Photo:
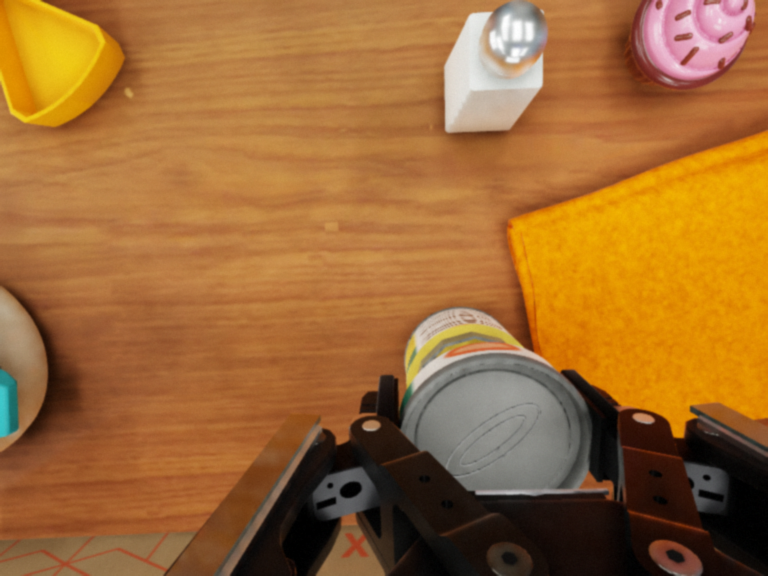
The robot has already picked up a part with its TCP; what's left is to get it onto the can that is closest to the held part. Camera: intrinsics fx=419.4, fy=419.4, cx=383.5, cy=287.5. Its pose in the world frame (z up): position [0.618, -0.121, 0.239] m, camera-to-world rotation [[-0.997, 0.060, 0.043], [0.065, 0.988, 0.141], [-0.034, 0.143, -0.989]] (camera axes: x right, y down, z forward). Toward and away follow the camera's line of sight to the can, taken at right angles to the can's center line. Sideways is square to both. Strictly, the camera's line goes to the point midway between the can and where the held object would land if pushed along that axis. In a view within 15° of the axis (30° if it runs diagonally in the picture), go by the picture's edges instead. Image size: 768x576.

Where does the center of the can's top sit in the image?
[474, 394]
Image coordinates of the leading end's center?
[486, 425]
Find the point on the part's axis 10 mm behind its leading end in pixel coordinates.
[492, 441]
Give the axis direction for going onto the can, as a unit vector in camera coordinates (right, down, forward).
[0.03, -0.14, 0.99]
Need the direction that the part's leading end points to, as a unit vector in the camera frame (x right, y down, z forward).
[0.03, -0.22, 0.97]
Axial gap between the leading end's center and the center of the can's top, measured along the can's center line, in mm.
45 mm
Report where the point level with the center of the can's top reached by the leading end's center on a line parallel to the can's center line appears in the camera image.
[466, 380]
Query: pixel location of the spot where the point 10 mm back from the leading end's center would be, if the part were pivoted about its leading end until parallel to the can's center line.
[492, 439]
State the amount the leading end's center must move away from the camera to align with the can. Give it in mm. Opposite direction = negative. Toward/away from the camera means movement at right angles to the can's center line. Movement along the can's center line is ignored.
8
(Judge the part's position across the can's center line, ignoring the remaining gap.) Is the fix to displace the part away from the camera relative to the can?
Yes
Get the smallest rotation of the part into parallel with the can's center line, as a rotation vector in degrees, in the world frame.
[5, 0, 0]
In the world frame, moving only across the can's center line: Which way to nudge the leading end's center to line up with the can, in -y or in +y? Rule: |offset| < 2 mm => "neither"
+y
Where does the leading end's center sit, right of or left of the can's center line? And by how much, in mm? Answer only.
1 mm left
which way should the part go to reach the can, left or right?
right
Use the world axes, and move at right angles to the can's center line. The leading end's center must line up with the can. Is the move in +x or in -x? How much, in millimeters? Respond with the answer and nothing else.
4 mm -x
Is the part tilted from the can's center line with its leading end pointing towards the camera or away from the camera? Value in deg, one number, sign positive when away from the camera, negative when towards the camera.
-4
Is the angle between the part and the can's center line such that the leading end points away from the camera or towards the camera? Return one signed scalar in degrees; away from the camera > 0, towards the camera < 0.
-4
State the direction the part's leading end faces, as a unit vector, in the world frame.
[0.00, -0.08, -1.00]
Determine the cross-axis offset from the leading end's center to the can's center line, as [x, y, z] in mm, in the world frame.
[-3.8, 7.3, 0.0]
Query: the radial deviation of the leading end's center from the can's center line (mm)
8
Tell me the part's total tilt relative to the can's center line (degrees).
5
